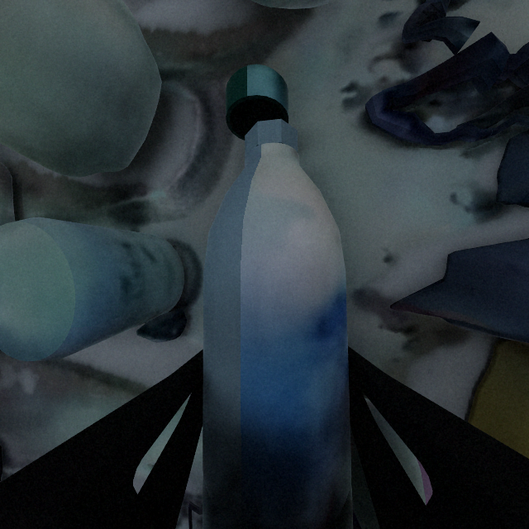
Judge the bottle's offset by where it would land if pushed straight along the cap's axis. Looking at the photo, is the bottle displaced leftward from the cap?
No
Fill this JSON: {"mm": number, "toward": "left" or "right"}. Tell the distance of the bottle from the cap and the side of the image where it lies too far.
{"mm": 7.6, "toward": "right"}
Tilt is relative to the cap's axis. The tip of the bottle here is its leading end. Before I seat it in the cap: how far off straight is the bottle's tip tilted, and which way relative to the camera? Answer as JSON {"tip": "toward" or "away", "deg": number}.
{"tip": "away", "deg": 5}
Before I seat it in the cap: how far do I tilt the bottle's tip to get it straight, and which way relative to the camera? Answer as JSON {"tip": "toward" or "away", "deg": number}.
{"tip": "toward", "deg": 5}
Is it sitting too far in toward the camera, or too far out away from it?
Too far in toward the camera
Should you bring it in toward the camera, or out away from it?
Out away from it
